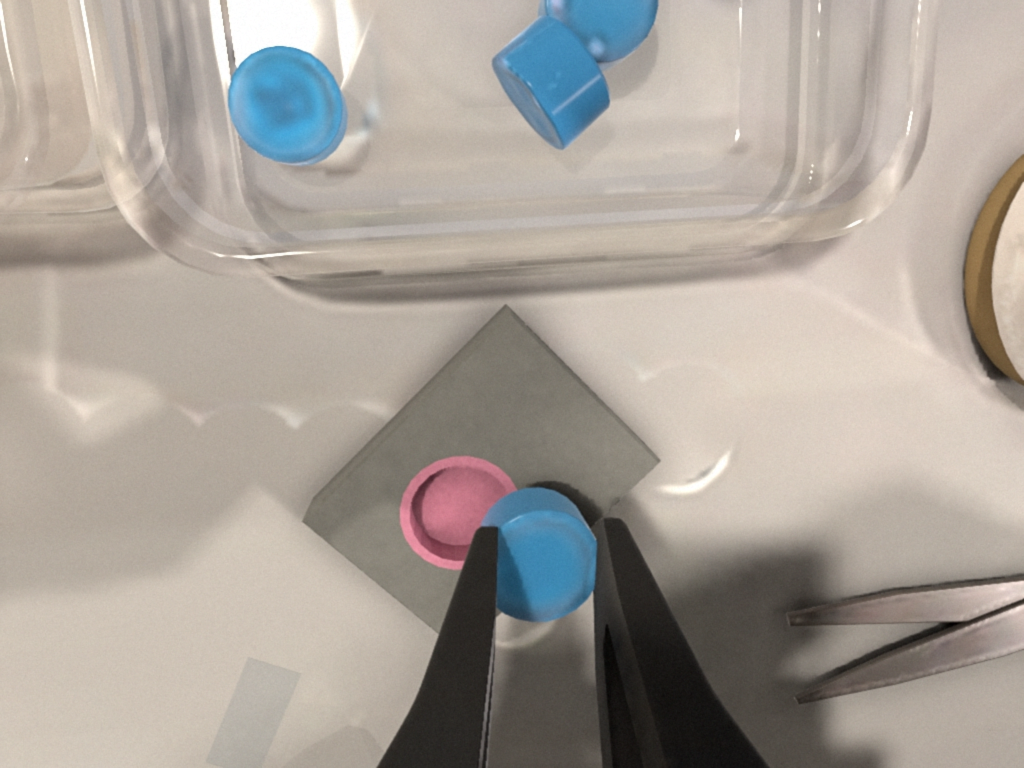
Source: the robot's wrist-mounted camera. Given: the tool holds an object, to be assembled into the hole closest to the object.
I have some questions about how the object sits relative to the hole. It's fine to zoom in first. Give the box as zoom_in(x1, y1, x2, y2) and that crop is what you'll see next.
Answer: zoom_in(290, 280, 710, 700)
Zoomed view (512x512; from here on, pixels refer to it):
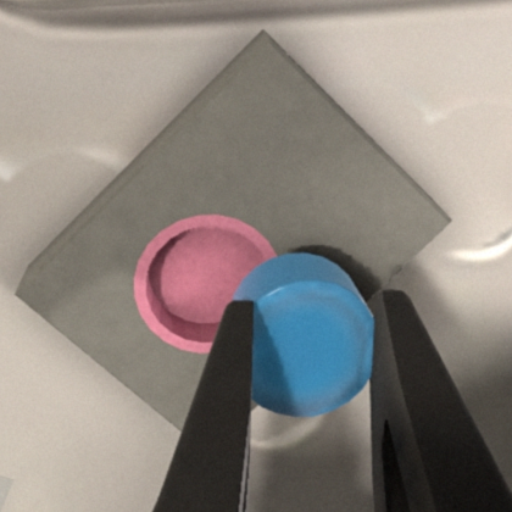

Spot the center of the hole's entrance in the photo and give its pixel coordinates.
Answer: (208,285)

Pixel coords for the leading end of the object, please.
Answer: (294,313)

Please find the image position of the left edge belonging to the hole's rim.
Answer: (146,296)

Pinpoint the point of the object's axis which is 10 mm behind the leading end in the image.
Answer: (305,346)

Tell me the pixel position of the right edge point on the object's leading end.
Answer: (359,301)

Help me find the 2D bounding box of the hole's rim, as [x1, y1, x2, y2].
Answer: [145, 226, 270, 342]

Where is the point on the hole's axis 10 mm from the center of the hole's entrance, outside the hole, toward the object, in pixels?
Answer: (210,312)

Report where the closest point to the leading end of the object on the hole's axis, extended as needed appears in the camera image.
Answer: (211,328)

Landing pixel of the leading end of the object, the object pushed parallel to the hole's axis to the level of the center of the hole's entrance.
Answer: (282,272)

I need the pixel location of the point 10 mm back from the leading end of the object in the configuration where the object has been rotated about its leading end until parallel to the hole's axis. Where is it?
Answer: (304,347)

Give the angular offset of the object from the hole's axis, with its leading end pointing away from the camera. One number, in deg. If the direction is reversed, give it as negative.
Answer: 1

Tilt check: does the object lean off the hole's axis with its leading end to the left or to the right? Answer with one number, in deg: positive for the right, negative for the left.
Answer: -1

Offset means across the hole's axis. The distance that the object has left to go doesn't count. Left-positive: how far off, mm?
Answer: -12.1 mm

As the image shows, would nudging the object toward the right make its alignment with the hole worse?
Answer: Yes
